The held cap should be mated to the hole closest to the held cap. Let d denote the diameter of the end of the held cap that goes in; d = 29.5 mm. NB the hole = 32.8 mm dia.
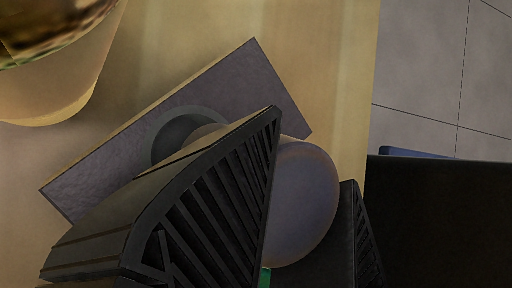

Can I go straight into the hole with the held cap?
Not yet. Tilt the held cap's tail end 11.7 degrees toward the top of the picture and 6.6 degrees nearer to the camera, pivoting on its leading end. Move the held cap 3 mm nearer to the camera. Then push it straight in.
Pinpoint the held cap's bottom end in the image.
(213, 160)
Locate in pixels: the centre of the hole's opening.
(194, 156)
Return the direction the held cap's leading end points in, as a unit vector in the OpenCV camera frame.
[-0.52, -0.23, 0.82]
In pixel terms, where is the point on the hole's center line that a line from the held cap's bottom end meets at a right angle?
(207, 158)
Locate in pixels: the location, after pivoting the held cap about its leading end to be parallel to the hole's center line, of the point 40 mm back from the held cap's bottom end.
(272, 169)
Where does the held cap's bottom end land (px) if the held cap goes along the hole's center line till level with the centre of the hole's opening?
(200, 157)
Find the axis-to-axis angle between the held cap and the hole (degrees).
13.4 degrees
